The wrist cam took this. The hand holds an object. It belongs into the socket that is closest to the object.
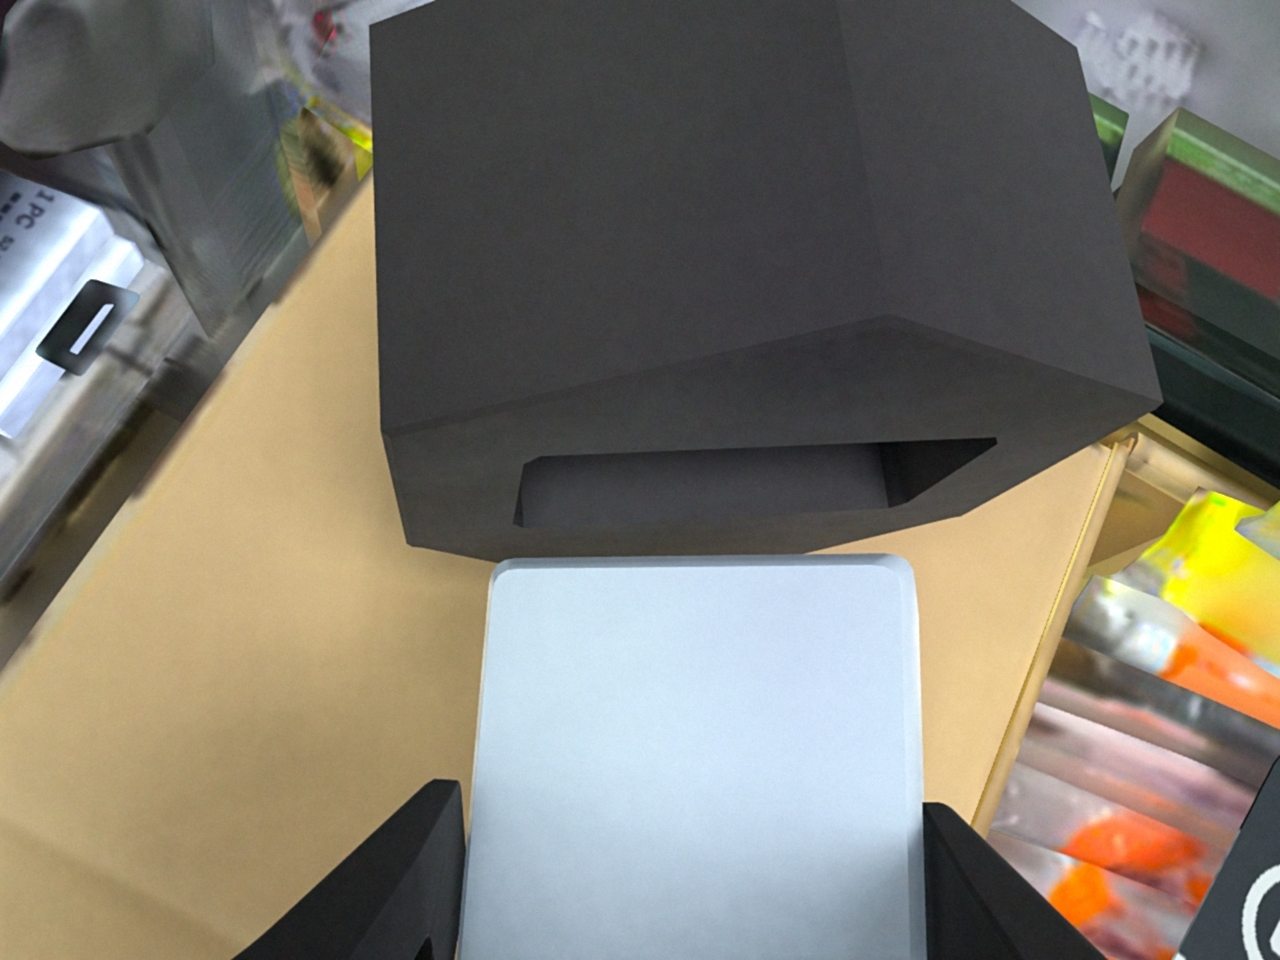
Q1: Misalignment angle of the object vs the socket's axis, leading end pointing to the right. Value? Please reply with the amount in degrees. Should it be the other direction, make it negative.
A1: 8
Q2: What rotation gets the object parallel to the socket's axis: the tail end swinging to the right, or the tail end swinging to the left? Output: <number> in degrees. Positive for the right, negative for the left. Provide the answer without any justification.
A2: 8
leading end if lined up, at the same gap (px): (750, 564)
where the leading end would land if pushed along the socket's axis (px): (701, 493)
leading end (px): (710, 571)
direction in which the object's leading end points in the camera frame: [0.04, -0.96, 0.28]
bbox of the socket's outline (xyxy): [511, 436, 1009, 528]
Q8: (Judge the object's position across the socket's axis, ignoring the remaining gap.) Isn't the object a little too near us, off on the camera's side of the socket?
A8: No
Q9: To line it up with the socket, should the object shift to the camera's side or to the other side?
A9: the camera's side
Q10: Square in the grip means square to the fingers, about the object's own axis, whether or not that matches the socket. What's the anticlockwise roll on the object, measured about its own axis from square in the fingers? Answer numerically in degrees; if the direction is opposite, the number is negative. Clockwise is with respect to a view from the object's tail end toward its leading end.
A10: 14
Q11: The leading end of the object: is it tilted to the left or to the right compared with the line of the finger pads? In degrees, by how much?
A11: 0 degrees
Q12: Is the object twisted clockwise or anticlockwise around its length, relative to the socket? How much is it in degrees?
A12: 25 degrees anticlockwise
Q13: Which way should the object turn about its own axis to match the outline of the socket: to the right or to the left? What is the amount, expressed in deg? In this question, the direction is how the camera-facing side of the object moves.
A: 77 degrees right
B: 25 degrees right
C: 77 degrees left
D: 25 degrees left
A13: B
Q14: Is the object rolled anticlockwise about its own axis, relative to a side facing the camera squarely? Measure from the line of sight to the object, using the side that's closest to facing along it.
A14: yes
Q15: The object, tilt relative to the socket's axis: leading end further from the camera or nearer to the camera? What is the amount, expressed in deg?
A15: 1 degree further
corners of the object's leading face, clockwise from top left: (491, 552), (908, 545), (913, 588), (559, 590)
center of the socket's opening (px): (740, 486)
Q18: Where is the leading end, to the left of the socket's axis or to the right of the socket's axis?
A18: left
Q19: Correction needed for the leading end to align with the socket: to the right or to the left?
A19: right
